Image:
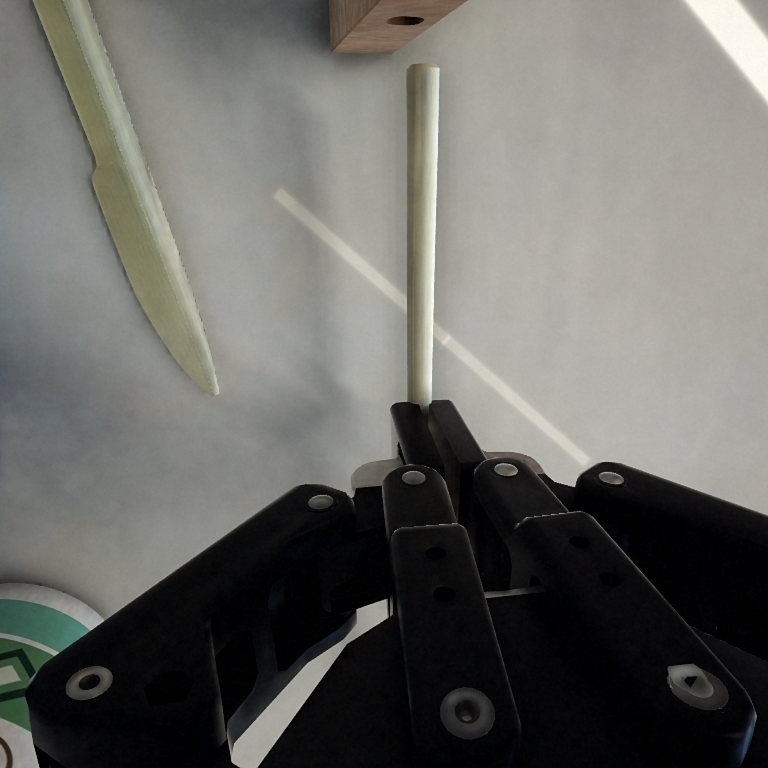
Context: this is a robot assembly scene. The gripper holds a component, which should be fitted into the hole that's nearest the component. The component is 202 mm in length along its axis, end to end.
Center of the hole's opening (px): (405, 21)
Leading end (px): (422, 64)
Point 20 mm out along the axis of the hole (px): (405, 126)
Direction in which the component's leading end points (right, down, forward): [-0.02, -0.94, -0.35]
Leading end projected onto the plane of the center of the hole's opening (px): (422, 24)
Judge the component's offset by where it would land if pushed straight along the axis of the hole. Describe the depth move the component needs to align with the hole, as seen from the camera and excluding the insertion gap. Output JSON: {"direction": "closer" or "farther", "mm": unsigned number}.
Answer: {"direction": "closer", "mm": 4}
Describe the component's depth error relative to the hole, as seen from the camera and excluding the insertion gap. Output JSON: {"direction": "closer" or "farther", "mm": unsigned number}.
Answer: {"direction": "farther", "mm": 4}
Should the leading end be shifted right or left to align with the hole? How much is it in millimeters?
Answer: Left, 4 mm
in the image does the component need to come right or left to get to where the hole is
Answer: left
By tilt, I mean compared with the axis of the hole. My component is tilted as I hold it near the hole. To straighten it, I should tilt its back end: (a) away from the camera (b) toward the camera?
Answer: b
